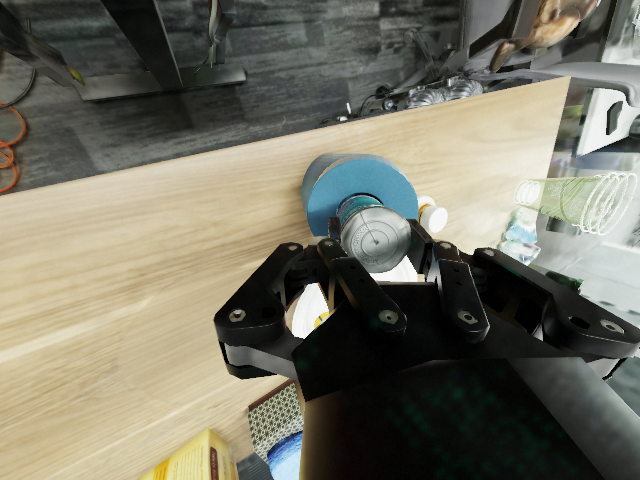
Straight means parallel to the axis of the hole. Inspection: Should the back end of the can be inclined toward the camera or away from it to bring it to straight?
The back end should be inclined 12° away from the camera.

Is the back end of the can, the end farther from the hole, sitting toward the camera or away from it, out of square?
Toward the camera

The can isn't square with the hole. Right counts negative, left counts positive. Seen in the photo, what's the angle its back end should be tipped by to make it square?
8°

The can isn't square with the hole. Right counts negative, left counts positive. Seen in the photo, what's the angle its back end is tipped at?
-8°

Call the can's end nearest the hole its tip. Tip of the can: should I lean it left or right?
Right.
